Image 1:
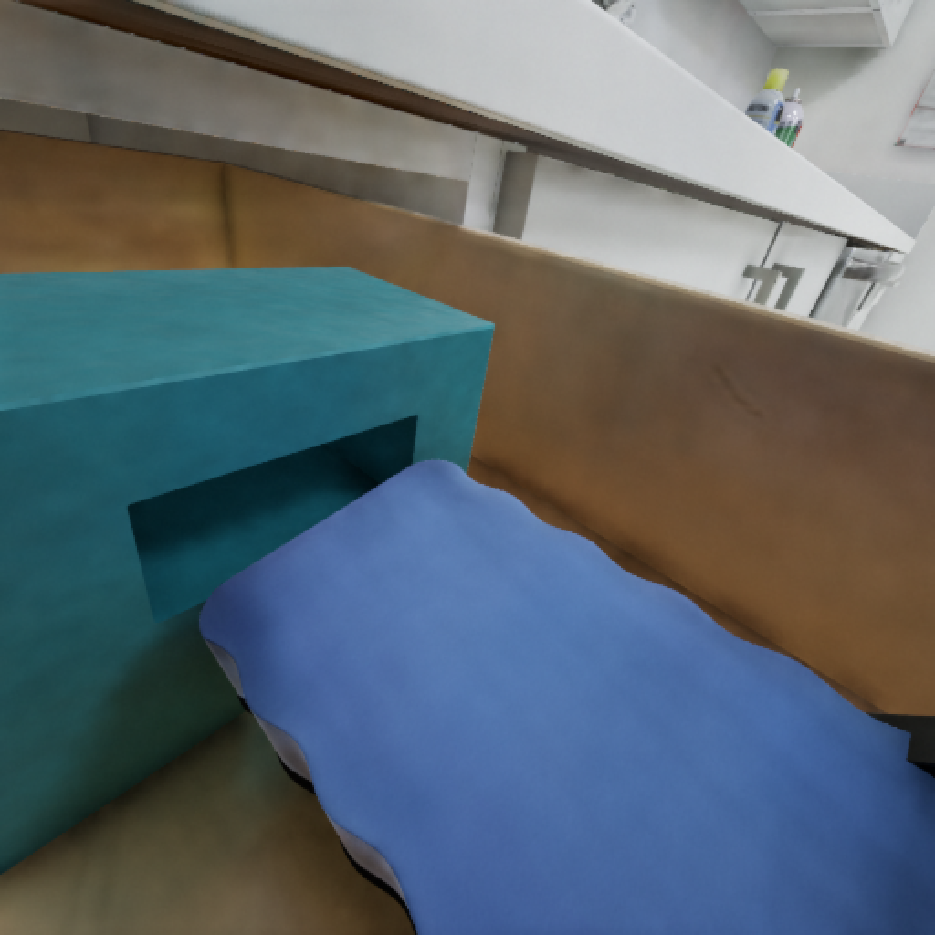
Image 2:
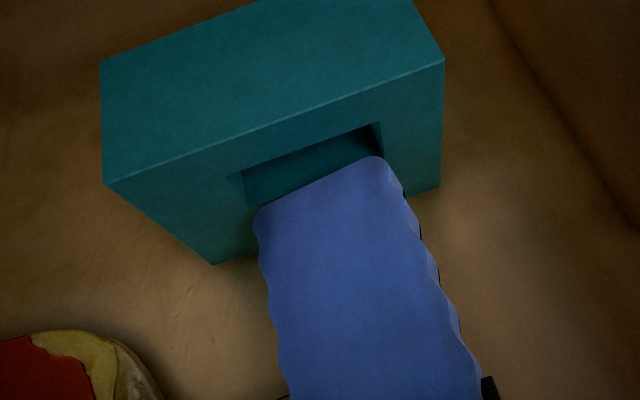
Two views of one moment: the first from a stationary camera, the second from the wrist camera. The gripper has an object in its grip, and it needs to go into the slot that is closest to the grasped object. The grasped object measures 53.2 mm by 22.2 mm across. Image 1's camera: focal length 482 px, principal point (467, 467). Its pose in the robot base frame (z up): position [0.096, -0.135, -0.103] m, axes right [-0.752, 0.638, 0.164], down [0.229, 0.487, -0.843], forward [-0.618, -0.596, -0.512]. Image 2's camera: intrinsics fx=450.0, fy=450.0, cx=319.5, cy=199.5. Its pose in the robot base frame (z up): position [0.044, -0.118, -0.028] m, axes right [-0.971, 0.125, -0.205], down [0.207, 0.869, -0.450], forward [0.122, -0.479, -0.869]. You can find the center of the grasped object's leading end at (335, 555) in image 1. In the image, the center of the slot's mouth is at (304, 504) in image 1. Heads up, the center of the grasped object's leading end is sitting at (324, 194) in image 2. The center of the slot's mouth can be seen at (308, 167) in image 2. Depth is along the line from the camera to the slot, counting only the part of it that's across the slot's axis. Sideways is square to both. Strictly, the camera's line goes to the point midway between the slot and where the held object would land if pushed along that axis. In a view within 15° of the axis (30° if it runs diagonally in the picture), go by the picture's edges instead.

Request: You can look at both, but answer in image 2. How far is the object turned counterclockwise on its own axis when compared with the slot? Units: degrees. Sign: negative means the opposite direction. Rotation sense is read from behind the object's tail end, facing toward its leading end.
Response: 11
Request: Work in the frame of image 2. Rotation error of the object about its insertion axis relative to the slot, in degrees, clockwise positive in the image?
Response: -11
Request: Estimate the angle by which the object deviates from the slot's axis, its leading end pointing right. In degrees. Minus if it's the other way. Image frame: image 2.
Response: 0
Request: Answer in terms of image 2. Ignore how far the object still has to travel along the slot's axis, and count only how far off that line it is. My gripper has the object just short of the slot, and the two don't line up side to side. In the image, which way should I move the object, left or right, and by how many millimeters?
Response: Left, 2.3 mm
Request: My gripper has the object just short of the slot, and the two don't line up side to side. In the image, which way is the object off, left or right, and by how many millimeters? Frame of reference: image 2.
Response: Right, 2.3 mm
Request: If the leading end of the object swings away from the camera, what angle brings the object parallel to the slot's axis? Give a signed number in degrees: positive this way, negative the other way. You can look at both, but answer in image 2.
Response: -1
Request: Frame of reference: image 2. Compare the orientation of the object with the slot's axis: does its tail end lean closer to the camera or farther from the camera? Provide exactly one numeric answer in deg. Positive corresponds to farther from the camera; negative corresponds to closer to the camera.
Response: -1
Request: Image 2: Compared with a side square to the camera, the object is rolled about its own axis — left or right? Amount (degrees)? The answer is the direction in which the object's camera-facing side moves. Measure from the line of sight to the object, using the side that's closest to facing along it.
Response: left, 15°
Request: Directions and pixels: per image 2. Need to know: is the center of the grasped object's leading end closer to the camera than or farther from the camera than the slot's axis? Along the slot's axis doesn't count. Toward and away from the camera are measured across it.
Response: farther
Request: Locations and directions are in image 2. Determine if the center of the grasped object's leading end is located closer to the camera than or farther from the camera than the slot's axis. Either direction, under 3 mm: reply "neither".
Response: farther
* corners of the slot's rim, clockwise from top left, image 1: (123, 506), (418, 414), (407, 504), (155, 624)
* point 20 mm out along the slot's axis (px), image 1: (372, 563)
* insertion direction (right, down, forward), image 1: [-0.74, -0.45, 0.50]
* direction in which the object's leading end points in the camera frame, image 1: [-0.74, -0.43, 0.52]
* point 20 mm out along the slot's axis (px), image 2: (323, 215)
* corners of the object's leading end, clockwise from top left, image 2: (255, 207), (370, 151), (389, 180), (285, 229)
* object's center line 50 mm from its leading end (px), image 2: (365, 326)
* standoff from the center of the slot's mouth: 7.5 mm
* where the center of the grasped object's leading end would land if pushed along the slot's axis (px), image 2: (318, 177)
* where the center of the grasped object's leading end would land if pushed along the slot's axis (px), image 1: (313, 535)
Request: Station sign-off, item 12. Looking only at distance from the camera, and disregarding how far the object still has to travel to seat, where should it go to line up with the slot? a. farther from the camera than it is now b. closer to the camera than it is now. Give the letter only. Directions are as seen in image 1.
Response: b
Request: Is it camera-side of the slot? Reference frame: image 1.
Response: No.
